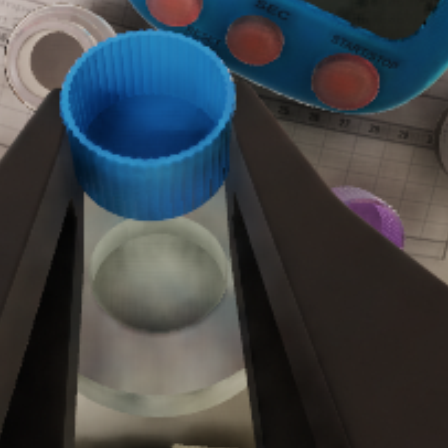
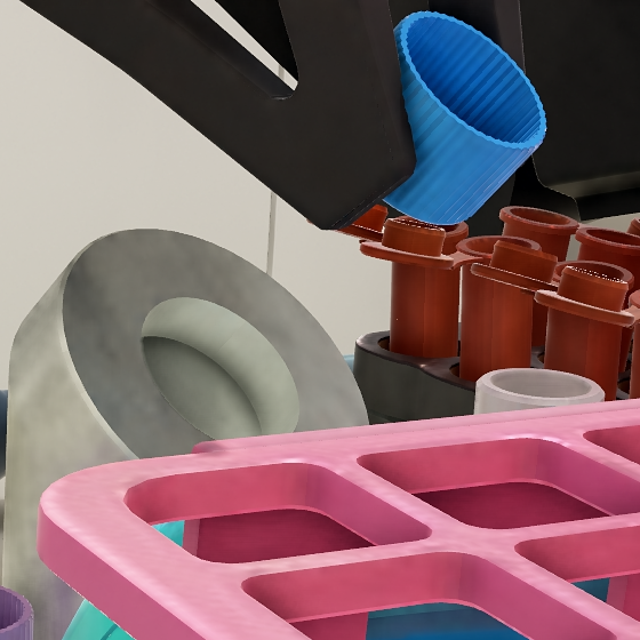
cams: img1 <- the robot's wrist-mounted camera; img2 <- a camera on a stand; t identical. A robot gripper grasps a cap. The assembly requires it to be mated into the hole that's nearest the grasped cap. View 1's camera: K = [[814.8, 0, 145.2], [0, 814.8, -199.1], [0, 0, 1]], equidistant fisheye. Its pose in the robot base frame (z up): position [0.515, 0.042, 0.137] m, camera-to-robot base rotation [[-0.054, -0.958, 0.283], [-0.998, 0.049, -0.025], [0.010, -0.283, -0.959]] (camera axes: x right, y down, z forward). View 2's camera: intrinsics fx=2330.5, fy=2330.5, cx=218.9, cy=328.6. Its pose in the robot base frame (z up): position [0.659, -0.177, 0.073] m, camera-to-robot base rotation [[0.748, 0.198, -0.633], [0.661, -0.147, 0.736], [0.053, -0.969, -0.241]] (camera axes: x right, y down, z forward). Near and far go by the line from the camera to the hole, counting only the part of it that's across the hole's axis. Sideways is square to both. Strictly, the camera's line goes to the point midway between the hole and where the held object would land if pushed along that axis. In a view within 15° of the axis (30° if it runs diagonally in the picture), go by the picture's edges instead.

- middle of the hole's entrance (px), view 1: (158,271)
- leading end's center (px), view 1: (152,156)
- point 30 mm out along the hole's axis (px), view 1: (154,185)
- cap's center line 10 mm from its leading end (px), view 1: (148,113)
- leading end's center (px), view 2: (400,159)
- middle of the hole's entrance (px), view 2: (221,372)
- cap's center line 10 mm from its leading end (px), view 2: (451,103)
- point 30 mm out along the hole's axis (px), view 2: (355,226)
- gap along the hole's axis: 40.6 mm
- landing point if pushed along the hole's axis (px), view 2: (215,361)
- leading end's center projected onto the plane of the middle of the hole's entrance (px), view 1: (157,279)
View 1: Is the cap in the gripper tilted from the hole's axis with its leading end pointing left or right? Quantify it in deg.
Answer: right, 0.9 degrees
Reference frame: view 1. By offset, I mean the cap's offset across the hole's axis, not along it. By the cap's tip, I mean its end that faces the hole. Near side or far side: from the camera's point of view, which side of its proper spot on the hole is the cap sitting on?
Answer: Near side
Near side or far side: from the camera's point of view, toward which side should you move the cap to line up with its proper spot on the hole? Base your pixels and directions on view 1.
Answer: Far side
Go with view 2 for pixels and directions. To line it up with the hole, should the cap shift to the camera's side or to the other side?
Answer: the camera's side
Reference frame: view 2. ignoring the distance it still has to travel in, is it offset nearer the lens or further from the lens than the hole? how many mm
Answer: further from the lens, 0.9 mm
